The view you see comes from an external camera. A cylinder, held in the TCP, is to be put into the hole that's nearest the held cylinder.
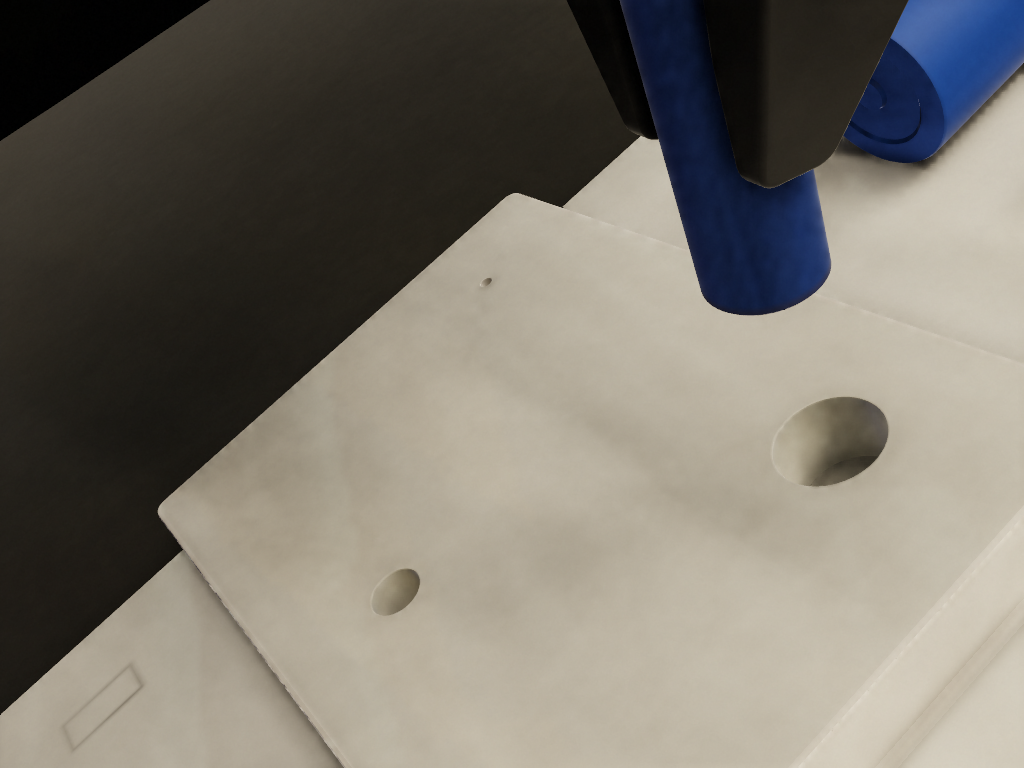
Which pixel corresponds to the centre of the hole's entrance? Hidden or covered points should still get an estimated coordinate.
(828, 439)
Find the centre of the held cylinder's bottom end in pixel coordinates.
(765, 276)
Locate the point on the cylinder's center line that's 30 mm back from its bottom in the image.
(715, 64)
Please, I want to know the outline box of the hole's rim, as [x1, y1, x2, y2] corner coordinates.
[772, 397, 887, 485]
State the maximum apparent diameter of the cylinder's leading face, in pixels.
133 px
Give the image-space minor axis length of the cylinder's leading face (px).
77 px
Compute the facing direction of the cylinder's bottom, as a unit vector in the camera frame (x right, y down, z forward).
[0.31, 0.73, 0.61]
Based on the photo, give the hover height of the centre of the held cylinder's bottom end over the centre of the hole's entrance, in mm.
33 mm
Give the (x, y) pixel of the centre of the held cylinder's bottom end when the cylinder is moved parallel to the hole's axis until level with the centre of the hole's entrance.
(845, 446)
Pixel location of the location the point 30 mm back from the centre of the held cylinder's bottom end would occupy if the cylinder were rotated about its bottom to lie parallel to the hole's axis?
(673, 80)
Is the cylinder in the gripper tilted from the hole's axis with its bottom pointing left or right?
left
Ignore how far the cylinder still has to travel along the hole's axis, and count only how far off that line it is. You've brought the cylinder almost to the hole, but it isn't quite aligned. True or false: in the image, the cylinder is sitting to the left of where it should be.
False
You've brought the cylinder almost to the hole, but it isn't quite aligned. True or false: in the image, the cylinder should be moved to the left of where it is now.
True
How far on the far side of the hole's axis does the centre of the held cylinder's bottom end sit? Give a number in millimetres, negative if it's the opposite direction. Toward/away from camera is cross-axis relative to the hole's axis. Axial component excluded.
-3
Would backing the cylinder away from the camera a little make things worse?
No
